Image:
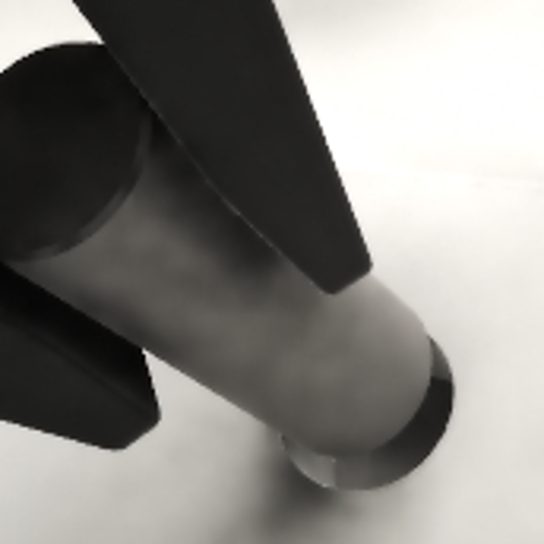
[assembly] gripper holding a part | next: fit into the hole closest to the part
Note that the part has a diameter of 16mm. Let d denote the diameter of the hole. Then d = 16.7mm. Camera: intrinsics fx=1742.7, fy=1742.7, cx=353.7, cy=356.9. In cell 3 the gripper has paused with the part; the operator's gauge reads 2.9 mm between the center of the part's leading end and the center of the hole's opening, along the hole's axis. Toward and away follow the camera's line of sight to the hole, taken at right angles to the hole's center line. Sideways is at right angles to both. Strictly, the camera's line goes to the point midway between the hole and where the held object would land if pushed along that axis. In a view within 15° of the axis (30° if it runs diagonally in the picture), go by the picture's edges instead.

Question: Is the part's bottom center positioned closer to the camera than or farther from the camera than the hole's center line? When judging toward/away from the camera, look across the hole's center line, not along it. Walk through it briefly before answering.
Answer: Bottom at [351, 373], hole at [364, 402]
Gap along the axis ≈ 2.9 mm
Pushed straight in, it lands at [362, 385]
Its miss has a component of 14.2 px farther from the camera
Scale that way ≈ 9.34 px/mm
Offset = 14.2 / 9.34 = 1.5 mm
Answer: Farther
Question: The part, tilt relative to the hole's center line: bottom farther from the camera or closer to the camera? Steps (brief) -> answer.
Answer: Bottom at [351, 373]
30 mm back along its center line: [187, 251]
If it were straight, that would be at [211, 217]
The difference has a component of 8.3 px closer to the camera
At about 10.36 px/mm, that's 8.3 / 10.36 = 0.8 mm
Its rear end leans asin(0.8 / 30) = 2° that way, so its bottom points farther from the camera
Answer: Farther
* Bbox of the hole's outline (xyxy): [279, 320, 452, 489]
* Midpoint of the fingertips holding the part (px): [248, 310]
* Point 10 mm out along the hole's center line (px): [324, 359]
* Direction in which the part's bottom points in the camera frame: [0.41, 0.31, 0.86]
